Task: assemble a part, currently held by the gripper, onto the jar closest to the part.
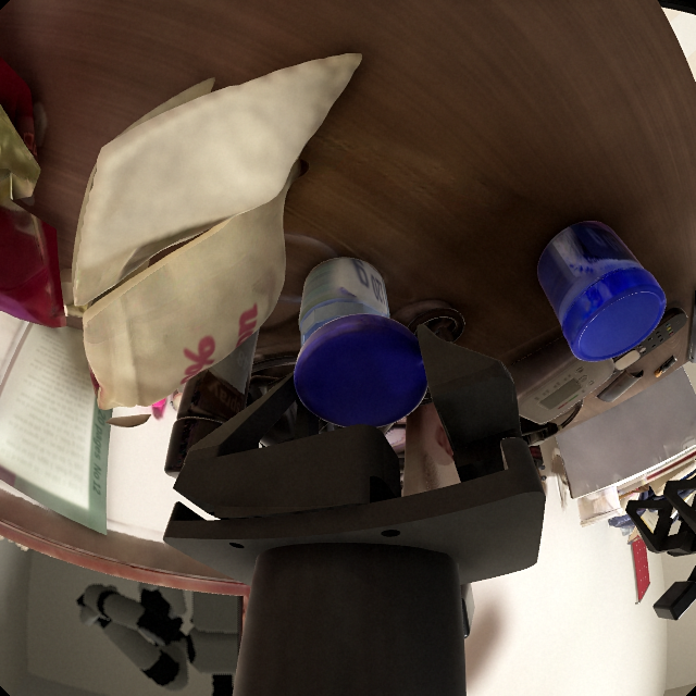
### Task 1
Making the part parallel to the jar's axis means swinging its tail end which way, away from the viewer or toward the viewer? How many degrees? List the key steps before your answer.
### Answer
Leading end at (362, 367)
10 mm back along its center line: (362, 381)
If it were straight, that would be at (363, 386)
The difference has a component of 3.7 px toward the viewer
At about 1.16 px/mm, that's 3.7 / 1.16 = 3.2 mm
Its tail end leans asin(3.2 / 10) = 19° that way, so its leading end points away from the viewer
Answer: Away, 19 degrees

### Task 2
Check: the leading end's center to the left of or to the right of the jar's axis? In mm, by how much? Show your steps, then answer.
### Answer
Leading end at (362, 367), jar at (344, 345)
Gap along the axis ≈ 34.8 mm
Pushed straight on, it lands at (360, 311)
Its miss has a component of 16.1 px to the right
Scale that way ≈ 1.8 px/mm
Offset = 16.1 / 1.8 = 8.9 mm
Answer: Right, 8.9 mm

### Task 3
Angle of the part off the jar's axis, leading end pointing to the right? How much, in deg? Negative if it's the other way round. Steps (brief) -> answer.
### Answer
Leading end at (362, 367)
10 mm back along its center line: (362, 381)
If it were straight, that would be at (363, 386)
The difference has a component of 1.2 px to the left
At about 2.27 px/mm, that's 1.2 / 2.27 = 0.5 mm
Its tail end leans asin(0.5 / 10) = 3° that way, so its leading end points to the right
Answer: 3

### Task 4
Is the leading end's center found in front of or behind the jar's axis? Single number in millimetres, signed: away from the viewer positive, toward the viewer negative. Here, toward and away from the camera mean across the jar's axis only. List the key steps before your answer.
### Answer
Leading end at (362, 367), jar at (344, 345)
Gap along the axis ≈ 34.8 mm
Pushed straight on, it lands at (360, 311)
Its miss has a component of 33.3 px toward the viewer
Scale that way ≈ 1.15 px/mm
Offset = 33.3 / 1.15 = 29.0 mm
Answer: -29.0
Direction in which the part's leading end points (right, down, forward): [0.05, -0.57, 0.82]
